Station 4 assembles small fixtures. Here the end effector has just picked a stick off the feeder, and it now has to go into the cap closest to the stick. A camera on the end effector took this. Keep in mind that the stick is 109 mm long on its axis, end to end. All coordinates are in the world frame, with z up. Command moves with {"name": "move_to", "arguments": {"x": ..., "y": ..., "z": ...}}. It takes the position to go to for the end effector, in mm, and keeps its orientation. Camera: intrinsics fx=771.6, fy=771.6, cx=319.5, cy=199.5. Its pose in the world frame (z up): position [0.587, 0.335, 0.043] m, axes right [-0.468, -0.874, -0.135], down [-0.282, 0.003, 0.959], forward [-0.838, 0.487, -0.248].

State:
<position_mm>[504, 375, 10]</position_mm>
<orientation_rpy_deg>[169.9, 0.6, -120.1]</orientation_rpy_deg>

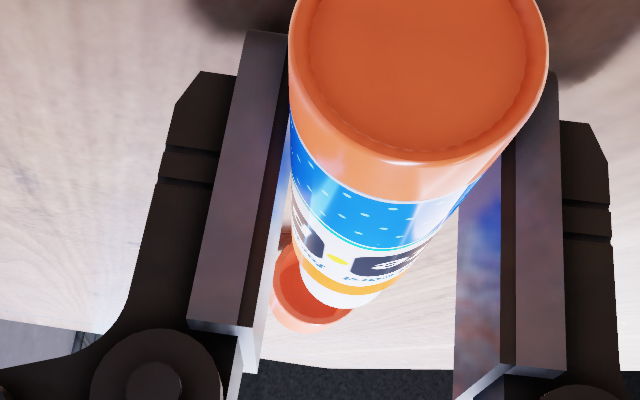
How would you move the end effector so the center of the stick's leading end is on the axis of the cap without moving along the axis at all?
{"name": "move_to", "arguments": {"x": 505, "y": 377, "z": 9}}
